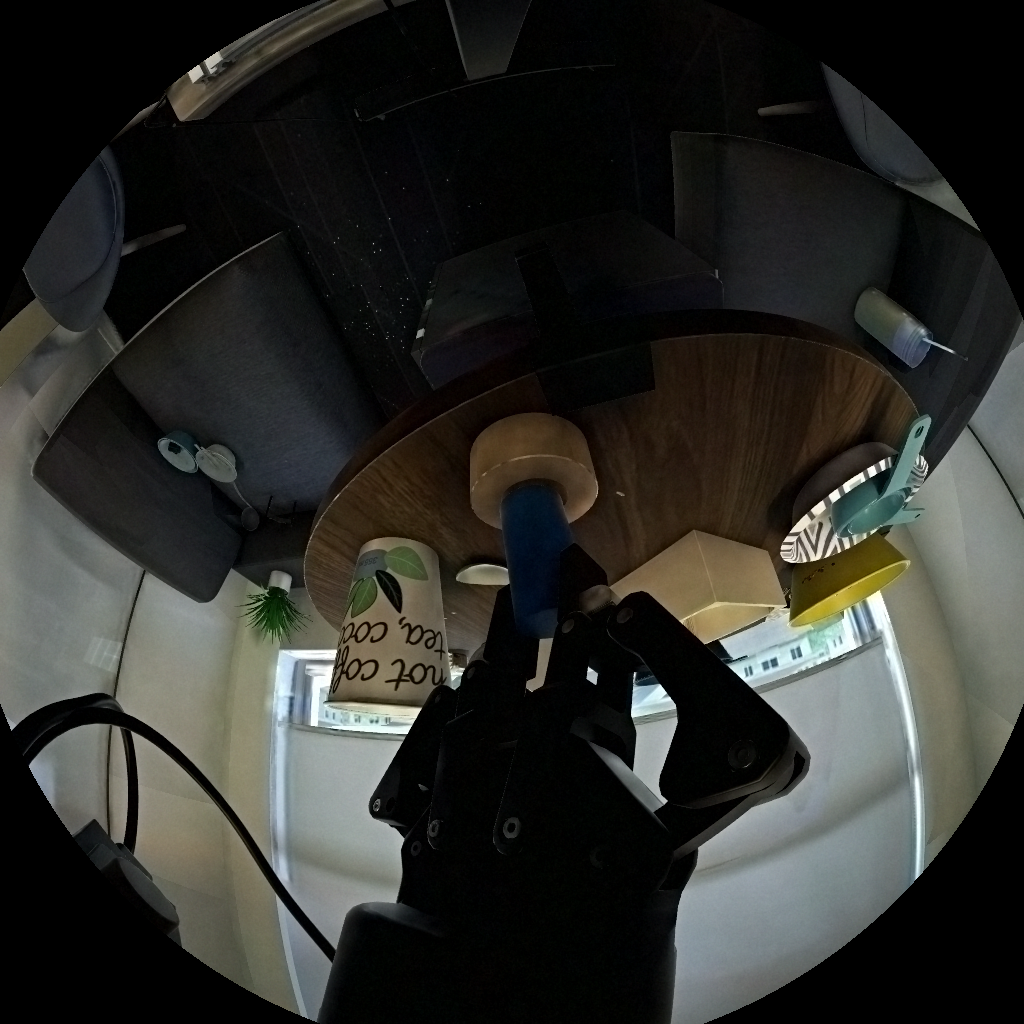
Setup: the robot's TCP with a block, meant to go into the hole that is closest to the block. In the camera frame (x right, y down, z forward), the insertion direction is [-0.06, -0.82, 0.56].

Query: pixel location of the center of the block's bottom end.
(530, 506)
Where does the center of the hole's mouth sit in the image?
(534, 499)
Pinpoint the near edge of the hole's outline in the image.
(532, 478)
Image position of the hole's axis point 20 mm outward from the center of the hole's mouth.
(539, 536)
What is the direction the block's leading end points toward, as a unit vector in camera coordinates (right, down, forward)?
[-0.12, -0.75, 0.65]
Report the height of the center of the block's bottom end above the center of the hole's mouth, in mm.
4
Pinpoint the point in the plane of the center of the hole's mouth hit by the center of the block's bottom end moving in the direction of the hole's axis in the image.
(530, 500)
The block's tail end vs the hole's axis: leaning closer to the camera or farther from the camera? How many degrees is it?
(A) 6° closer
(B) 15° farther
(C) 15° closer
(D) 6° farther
A
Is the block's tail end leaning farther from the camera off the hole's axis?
no
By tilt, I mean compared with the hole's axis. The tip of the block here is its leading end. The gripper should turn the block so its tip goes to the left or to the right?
So the tip goes to the right.
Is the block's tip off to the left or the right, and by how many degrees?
The left, 4°
